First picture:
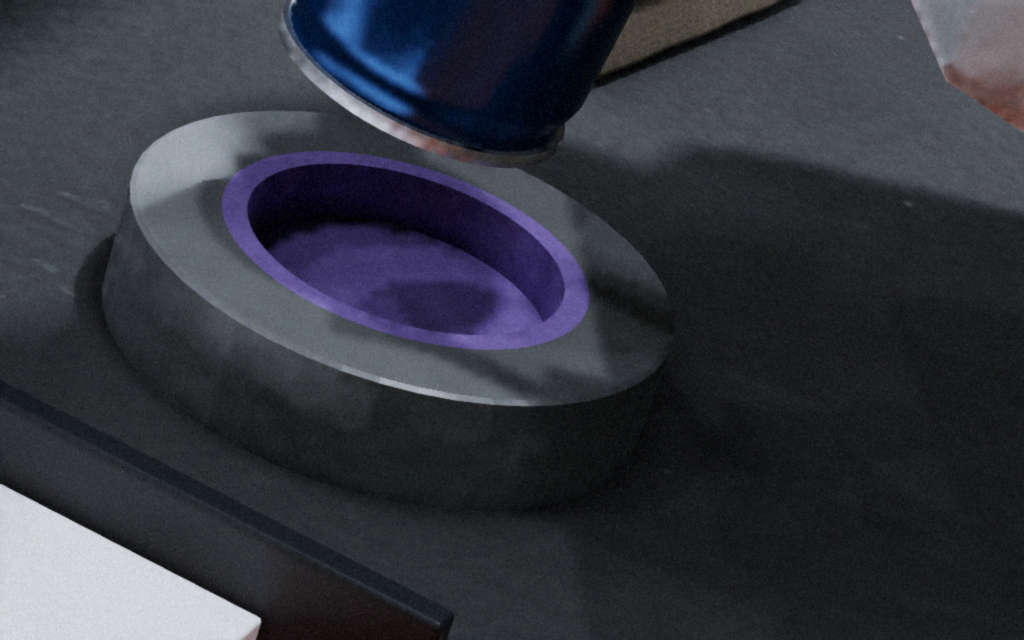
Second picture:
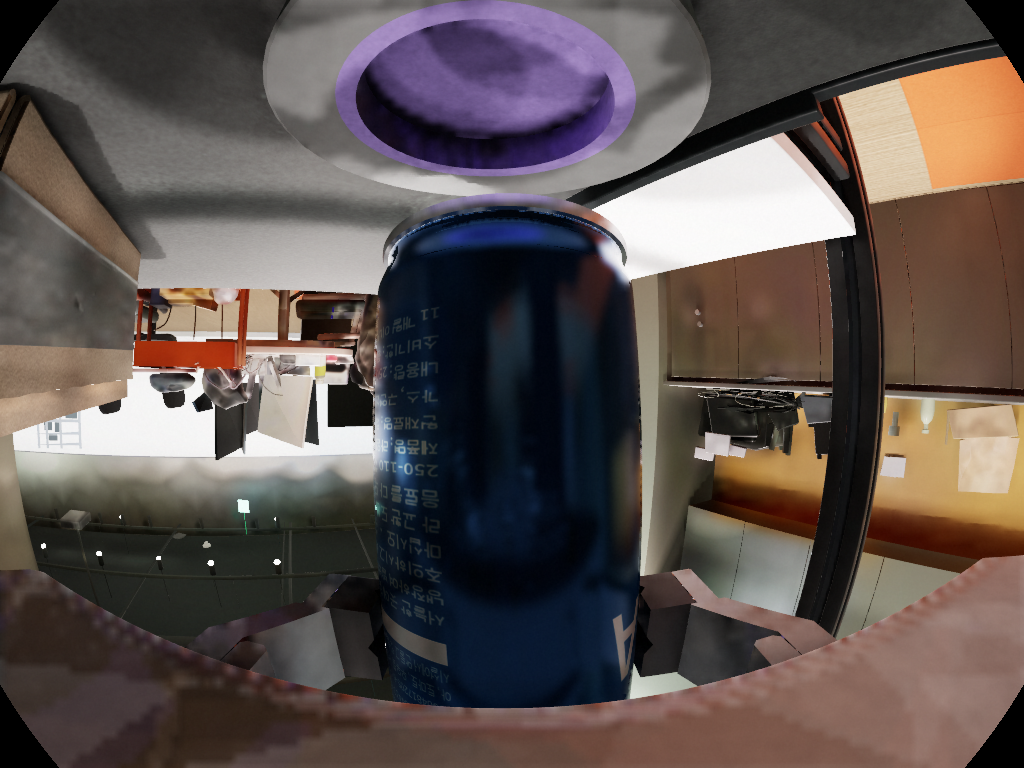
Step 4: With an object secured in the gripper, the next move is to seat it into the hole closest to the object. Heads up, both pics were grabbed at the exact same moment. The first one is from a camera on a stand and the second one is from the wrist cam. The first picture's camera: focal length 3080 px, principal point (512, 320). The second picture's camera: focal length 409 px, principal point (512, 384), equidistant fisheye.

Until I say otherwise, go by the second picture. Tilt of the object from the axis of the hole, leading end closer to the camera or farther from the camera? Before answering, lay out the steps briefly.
If it were straight, the object would be seen about 73° from end-on
It's seen about 65° from end-on
Its back end leans 73 - 65 = 8° closer to the camera, so its leading end points farther from the camera
Answer: Farther

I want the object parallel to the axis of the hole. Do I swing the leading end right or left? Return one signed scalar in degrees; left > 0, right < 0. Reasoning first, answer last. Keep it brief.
Leading end at (505, 257)
50 mm back along its center line: (508, 496)
If it were straight, that would be at (501, 489)
The difference has a component of 5.3 px right
At about 4.83 px/mm, that's 5.3 / 4.83 = 1.1 mm
Its back end leans asin(1.1 / 50) = 1° that way, so its leading end points left
Answer: -1

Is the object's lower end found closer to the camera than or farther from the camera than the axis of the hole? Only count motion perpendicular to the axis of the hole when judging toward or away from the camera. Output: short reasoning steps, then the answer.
The second picture: leading end at (505, 257), hole at (484, 111)
The first picture: leading end at (419, 79), hole at (407, 246)
Let g be the gap along the axis, d the offset away from the second picture's camera, and s the offset to the right in the second picture
s ≈ 5.5 mm
In the second picture it looks 31.0 mm out along the axis: 0.8 g + 0.6 d - 0.02 s = 31.0
In the first picture it looks -6.6 mm across the axis (right is positive): -0.99 d + 0.15 s = -6.6
Solving: g = 33.3 mm, d = 7.5 mm
Answer: Farther

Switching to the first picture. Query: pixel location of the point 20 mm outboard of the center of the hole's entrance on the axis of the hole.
(439, 146)

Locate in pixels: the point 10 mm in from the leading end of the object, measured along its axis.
(443, 29)

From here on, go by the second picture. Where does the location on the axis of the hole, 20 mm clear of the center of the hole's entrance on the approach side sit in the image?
(480, 186)

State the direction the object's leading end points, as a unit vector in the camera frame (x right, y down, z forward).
[-0.01, -0.99, 0.12]

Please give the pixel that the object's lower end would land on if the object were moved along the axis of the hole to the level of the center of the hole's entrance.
(507, 129)

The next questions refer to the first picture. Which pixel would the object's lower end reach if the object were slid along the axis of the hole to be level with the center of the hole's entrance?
(365, 250)

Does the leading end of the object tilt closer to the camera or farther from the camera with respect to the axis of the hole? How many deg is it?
0°
